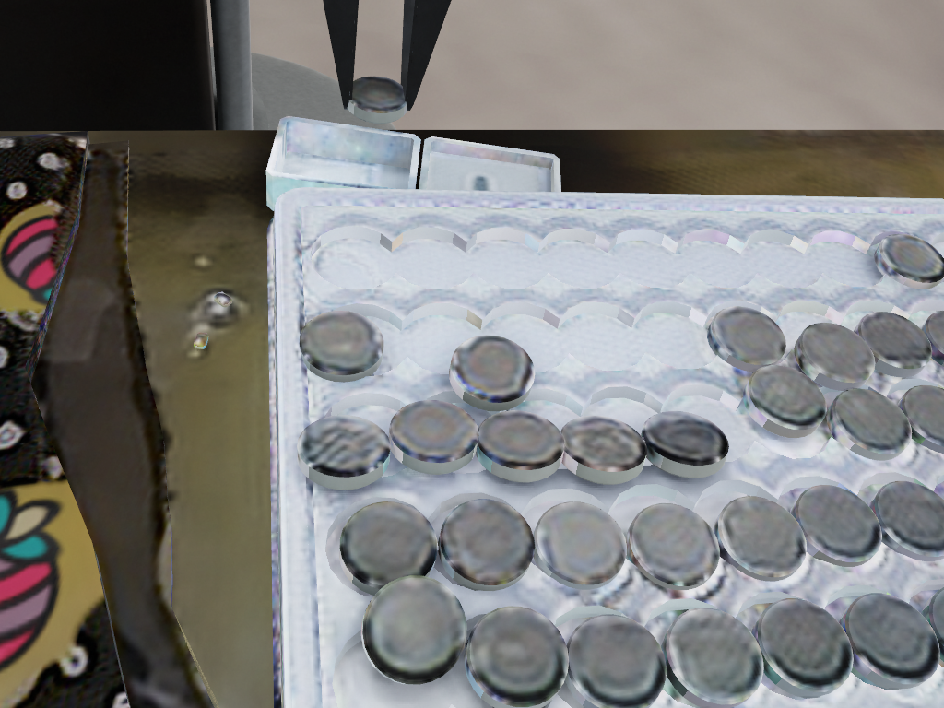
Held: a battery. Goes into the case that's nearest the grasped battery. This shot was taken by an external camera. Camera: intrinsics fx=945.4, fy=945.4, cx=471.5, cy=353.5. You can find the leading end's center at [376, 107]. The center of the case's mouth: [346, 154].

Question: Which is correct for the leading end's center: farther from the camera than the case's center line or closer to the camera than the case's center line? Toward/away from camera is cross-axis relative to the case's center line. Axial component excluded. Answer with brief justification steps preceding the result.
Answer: Leading end at [376, 107], case at [346, 154]
Gap along the axis ≈ 8.7 mm
Pushed straight in, it lands at [373, 145]
Its miss has a component of 11.8 px farther from the camera
Scale that way ≈ 3.38 px/mm
Offset = 11.8 / 3.38 = 3.5 mm
Answer: farther

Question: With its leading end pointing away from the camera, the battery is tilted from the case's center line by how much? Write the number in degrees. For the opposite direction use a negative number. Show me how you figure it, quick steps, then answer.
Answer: Leading end at [376, 107]
10 mm back along its center line: [380, 59]
If it were straight, that would be at [380, 60]
The difference has a component of 1.1 px farther from the camera
At about 3.3 px/mm, that's 1.1 / 3.3 = 0.3 mm
Its upper end leans asin(0.3 / 10) = 2° that way, so its leading end points closer to the camera
Answer: -2

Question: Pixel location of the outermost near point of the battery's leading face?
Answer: [375, 126]

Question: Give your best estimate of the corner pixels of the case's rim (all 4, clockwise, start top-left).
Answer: [286, 119], [414, 138], [408, 190], [273, 171]

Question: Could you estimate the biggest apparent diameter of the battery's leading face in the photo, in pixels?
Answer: 63 px

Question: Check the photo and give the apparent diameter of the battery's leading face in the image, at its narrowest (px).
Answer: 36 px

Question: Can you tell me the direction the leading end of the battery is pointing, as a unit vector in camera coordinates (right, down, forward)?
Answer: [-0.14, 0.65, 0.74]
